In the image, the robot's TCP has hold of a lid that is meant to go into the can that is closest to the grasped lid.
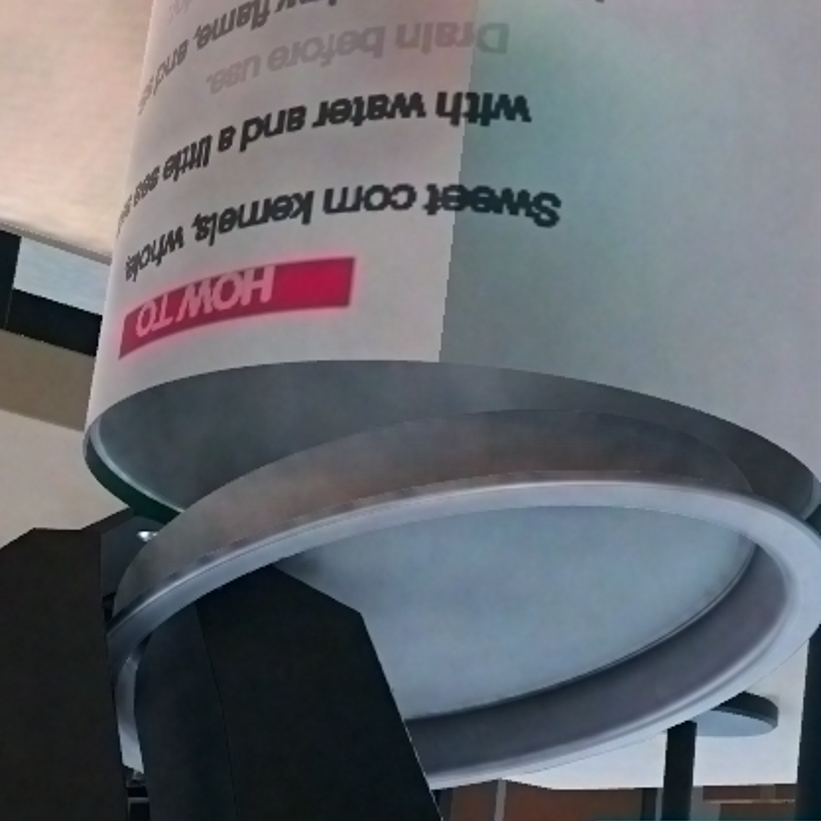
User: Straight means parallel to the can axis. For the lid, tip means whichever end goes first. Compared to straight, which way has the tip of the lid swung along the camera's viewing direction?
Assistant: Away from the camera
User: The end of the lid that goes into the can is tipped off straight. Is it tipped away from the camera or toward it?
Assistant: away
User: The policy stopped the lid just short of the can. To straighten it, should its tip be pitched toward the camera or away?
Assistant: Its tip should be pitched toward the camera.
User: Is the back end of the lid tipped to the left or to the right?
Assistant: right
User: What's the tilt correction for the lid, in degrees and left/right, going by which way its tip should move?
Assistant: 15° right
